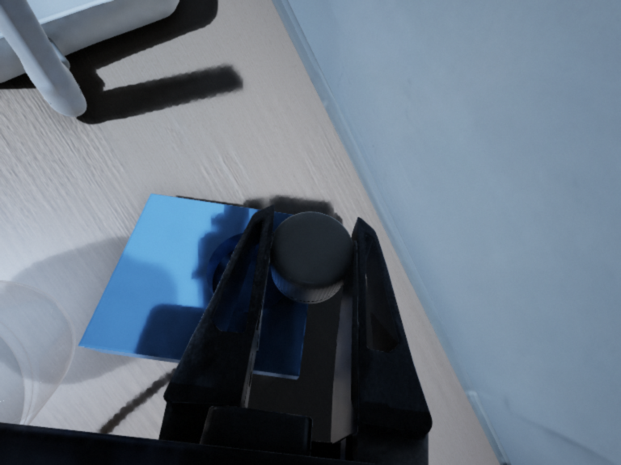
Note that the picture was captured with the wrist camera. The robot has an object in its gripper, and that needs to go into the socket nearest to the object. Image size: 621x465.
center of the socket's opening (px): (251, 269)
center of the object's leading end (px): (308, 267)
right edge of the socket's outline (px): (293, 269)
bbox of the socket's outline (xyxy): [206, 232, 293, 312]
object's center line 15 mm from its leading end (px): (311, 251)
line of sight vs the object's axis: 22°
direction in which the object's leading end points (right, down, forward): [-0.08, 0.48, 0.88]
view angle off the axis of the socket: 23°
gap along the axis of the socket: 2 mm
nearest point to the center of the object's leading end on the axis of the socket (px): (250, 267)
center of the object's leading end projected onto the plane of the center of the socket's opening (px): (308, 269)
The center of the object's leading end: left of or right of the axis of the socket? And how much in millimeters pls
right, 23 mm
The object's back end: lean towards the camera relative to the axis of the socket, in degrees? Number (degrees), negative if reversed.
1
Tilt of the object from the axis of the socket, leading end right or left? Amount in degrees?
right, 1°
